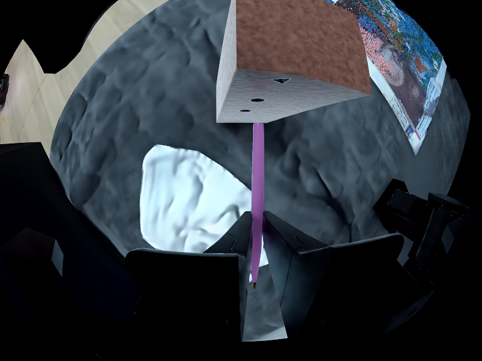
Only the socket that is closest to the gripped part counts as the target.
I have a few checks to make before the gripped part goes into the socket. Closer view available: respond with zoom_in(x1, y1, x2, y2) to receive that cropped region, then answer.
zoom_in(200, 80, 300, 180)
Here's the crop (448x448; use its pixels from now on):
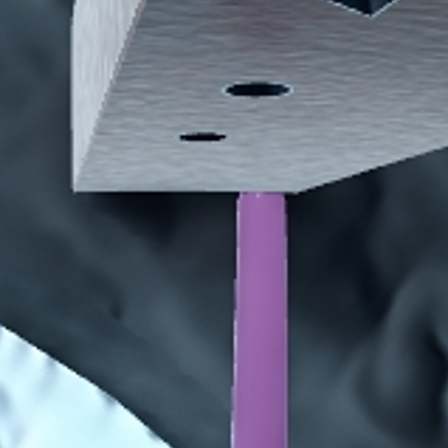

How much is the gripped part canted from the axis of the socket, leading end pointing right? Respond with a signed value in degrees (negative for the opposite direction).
1

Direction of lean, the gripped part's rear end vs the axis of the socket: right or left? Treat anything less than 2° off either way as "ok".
ok

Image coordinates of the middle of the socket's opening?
(257, 90)

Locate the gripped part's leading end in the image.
(261, 192)

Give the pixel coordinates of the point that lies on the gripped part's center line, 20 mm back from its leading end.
(260, 364)

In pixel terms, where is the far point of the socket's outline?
(257, 97)

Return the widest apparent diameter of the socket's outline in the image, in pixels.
65

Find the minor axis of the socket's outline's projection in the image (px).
15

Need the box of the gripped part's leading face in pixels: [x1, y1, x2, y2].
[237, 192, 285, 193]

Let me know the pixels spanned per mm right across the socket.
9.1

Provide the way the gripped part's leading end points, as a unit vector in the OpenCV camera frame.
[-0.01, -0.95, -0.31]

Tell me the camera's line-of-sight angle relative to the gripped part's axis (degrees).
90

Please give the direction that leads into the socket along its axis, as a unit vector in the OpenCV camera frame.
[-0.01, -0.98, -0.21]

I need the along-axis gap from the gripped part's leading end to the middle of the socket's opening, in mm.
11.3

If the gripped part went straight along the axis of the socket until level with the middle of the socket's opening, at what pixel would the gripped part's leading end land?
(259, 96)
